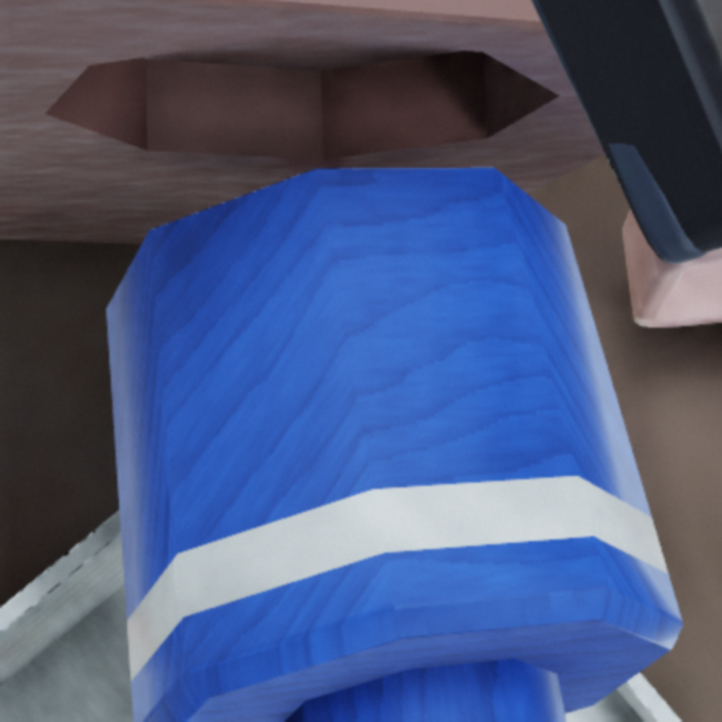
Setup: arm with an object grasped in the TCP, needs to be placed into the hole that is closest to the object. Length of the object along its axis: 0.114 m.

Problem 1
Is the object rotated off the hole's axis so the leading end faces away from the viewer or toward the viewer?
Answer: away
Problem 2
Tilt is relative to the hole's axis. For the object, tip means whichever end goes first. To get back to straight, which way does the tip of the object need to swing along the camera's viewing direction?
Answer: Toward the camera
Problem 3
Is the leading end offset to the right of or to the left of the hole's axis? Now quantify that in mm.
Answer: 4 mm right
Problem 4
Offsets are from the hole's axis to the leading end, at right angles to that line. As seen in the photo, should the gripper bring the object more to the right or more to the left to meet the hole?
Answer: It should bring it more to the left.
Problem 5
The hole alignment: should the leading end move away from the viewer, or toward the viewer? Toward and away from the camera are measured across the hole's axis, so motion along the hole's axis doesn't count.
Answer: toward
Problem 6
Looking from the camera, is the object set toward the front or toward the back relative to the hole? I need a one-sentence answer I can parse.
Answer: It is set toward the back.
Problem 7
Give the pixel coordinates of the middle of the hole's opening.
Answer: [303, 104]
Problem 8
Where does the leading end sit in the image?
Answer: [337, 264]
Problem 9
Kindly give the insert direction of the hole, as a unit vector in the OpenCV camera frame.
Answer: [-0.05, -0.98, 0.17]
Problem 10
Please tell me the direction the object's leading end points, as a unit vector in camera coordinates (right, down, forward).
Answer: [-0.21, -0.90, 0.38]
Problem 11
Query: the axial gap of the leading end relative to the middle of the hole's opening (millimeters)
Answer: 19
